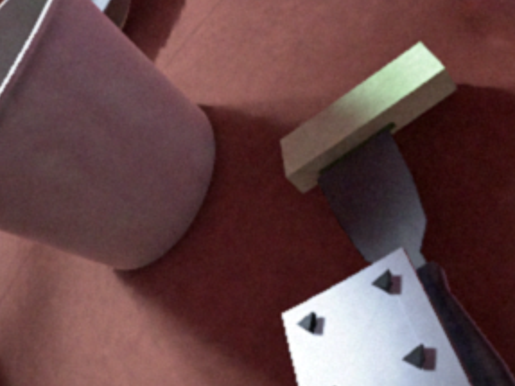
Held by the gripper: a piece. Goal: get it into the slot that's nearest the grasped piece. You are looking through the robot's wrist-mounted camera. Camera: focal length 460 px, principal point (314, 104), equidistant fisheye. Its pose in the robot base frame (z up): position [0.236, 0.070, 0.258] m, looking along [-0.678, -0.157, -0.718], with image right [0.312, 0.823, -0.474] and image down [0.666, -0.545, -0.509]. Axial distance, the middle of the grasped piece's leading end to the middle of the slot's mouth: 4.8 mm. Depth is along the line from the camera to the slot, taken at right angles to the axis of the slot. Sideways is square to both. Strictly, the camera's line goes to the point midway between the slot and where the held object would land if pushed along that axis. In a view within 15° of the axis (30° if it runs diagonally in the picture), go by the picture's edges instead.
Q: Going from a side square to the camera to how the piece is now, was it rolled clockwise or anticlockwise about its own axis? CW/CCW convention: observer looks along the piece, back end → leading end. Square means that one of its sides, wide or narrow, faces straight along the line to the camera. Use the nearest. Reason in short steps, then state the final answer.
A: Across its leading end, its midline runs from (317, 179) to (388, 129)
Square to the camera, that would run from (313, 174) to (390, 134)
So it's rolled about 10° anticlockwise
So: anticlockwise
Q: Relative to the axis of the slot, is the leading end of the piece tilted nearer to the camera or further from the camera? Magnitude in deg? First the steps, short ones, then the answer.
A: If it were straight, the piece would be seen about 37° from end-on
It's seen about 40° from end-on
Its back end leans 40 - 37 = 3° further from the camera, so its leading end points nearer to the camera
So: nearer, 3°
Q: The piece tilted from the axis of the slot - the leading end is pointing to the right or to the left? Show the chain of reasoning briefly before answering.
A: Leading end at (352, 154)
50 mm back along its center line: (382, 214)
If it were straight, that would be at (374, 213)
The difference has a component of 7.4 px to the right
At about 2.09 px/mm, that's 7.4 / 2.09 = 3.5 mm
Its back end leans asin(3.5 / 50) = 4° that way, so its leading end points to the left
So: left
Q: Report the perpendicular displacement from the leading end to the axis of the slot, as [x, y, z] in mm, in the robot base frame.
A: [0.6, 2.9, -1.9]
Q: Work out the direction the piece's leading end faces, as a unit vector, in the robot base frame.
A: [-0.97, -0.05, -0.25]
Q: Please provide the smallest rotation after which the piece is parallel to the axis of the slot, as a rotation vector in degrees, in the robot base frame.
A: [1, -4, -3]
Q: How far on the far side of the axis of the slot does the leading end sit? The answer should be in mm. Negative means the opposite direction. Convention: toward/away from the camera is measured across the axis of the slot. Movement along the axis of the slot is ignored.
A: -1.2
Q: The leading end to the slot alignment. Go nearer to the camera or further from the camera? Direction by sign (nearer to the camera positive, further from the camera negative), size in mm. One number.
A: -1.2
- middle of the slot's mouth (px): (356, 149)
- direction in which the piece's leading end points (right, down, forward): [-0.23, -0.49, 0.84]
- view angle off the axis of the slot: 36°
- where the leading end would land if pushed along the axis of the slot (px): (350, 150)
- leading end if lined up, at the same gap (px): (358, 154)
